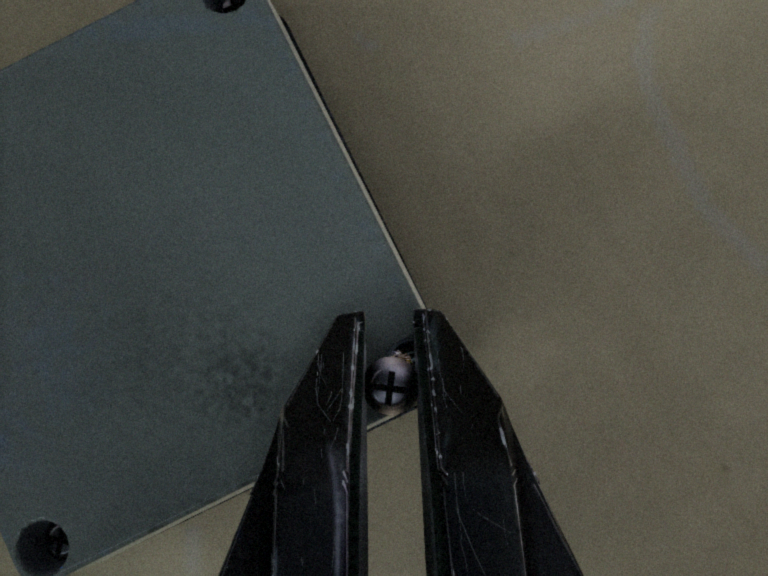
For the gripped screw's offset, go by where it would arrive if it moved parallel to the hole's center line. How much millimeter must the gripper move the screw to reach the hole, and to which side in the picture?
2 mm to the right

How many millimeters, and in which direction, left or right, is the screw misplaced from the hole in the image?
2 mm, left

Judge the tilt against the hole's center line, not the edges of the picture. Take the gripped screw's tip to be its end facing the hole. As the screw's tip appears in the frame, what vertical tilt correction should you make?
Tip tilted down
